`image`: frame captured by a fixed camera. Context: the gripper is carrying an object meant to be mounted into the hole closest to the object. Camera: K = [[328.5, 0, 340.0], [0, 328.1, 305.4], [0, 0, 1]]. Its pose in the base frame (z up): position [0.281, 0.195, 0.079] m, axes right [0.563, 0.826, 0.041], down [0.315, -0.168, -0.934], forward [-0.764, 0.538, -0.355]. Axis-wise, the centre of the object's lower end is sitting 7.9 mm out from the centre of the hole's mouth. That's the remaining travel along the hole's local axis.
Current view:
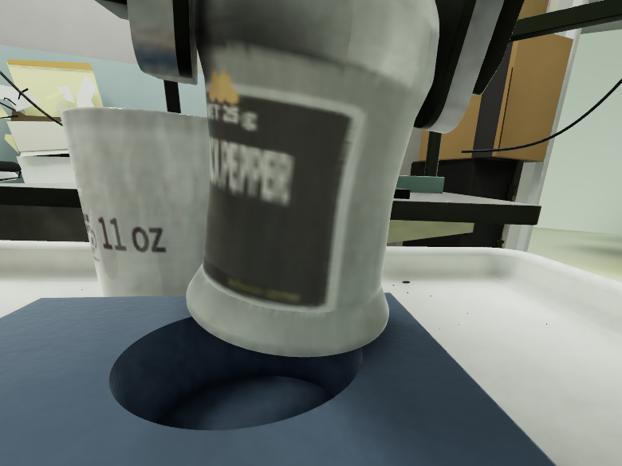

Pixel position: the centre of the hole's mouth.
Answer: (247, 348)
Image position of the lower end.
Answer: (292, 301)
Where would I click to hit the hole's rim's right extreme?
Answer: (358, 341)
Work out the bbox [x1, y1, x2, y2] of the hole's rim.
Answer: [109, 307, 362, 429]
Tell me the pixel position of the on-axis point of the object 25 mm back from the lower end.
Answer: (304, 190)
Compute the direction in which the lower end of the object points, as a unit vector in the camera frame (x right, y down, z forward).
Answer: [-0.16, 0.88, 0.44]
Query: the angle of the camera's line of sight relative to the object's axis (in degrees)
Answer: 63 deg
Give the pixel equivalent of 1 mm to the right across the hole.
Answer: 4.8
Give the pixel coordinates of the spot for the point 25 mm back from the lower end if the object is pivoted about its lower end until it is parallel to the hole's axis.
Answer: (291, 187)
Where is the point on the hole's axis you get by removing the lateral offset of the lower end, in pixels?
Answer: (245, 314)
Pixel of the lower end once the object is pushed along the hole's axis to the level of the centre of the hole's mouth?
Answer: (292, 332)
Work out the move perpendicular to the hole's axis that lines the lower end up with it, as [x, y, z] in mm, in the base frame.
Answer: [2.7, -12.1, 0.0]
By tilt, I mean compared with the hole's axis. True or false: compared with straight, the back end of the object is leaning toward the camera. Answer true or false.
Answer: true
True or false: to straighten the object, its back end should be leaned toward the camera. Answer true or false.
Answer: false
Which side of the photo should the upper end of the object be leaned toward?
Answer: The left.
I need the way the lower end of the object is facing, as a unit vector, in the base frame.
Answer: [-0.15, -0.04, -0.99]
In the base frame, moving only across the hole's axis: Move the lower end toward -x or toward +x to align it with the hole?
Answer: +x
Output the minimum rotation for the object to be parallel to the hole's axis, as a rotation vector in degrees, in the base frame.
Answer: [2, -9, 0]
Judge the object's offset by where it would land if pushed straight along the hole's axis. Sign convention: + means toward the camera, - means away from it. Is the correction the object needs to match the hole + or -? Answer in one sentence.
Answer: The correction is +.
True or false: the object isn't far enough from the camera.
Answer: False
